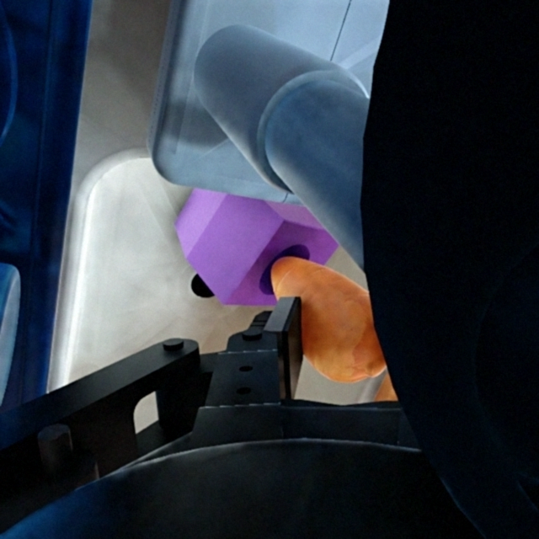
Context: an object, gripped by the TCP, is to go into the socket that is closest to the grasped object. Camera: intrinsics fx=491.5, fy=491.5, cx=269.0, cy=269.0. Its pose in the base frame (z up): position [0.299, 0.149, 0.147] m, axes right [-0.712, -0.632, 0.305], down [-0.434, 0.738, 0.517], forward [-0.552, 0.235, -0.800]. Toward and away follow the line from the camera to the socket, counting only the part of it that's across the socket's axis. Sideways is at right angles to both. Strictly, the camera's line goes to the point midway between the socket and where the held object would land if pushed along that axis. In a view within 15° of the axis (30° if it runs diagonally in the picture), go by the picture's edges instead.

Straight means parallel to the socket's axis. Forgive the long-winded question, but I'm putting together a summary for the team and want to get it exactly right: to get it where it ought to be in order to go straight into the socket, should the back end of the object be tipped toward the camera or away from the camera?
Away
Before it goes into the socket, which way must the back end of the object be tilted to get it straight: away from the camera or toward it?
The back end must be tilted 8° away from the camera.
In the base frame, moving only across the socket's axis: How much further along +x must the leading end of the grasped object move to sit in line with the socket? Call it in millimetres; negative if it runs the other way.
-9.8
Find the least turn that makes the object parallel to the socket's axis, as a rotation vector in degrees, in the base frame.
[-2, -8, -1]
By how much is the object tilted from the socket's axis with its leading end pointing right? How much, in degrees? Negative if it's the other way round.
0
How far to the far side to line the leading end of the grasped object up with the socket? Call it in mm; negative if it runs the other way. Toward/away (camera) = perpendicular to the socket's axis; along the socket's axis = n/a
+11.2
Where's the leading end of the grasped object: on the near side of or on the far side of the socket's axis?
near side
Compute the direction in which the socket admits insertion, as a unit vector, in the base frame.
[0.43, 0.02, -0.90]
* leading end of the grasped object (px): (279, 262)
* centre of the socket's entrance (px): (285, 270)
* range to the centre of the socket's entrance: 20.2 cm
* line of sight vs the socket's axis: 62 degrees
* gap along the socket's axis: 1.7 mm
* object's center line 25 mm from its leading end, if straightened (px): (320, 305)
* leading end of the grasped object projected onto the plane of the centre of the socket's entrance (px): (276, 259)
